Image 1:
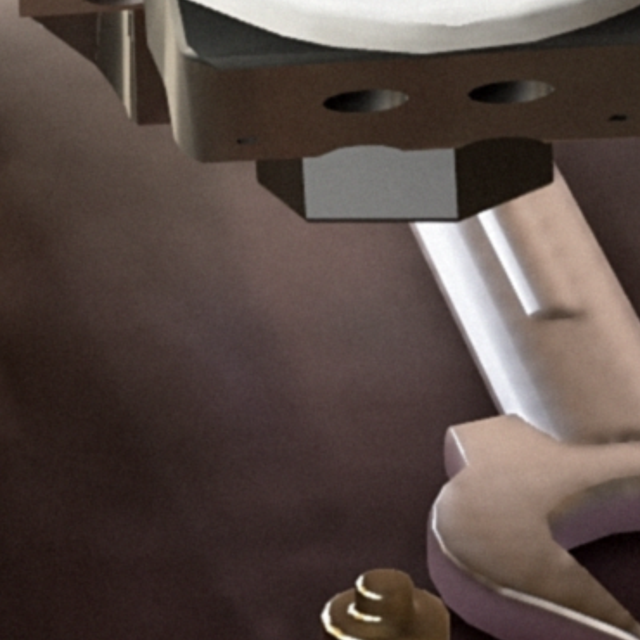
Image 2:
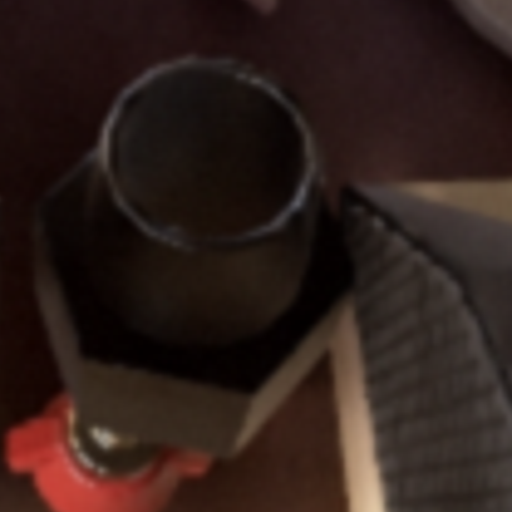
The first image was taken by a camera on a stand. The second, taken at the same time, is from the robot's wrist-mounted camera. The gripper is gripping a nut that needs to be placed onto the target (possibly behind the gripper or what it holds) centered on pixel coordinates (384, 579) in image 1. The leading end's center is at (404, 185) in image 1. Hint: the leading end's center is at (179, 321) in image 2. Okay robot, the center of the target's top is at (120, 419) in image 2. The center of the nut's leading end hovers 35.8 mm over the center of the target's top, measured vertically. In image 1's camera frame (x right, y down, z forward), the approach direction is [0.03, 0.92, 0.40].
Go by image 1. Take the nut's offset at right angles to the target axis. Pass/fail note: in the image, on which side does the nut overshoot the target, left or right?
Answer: Right
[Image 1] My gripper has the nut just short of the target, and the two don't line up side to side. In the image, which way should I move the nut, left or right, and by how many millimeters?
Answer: Left, 2.2 mm
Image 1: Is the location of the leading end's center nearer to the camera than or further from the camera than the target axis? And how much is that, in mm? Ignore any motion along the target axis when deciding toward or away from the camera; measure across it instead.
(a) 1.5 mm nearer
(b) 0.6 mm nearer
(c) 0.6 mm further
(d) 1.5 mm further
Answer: d
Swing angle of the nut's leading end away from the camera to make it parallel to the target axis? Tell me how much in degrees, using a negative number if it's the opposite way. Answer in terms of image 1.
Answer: 7.0
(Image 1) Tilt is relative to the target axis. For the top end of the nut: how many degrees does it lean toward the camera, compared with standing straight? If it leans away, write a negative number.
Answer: -7.0°
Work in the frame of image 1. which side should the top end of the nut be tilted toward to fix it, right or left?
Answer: right
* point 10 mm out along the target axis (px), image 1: (382, 473)
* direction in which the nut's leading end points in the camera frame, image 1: [0.07, 0.96, 0.28]
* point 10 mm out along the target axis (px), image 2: (127, 400)
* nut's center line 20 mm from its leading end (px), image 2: (199, 216)
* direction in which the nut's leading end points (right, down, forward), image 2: [-0.04, 0.51, 0.86]
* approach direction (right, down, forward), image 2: [-0.07, 0.40, 0.92]
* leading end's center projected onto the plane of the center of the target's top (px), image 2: (141, 407)
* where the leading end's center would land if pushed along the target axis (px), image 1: (410, 571)
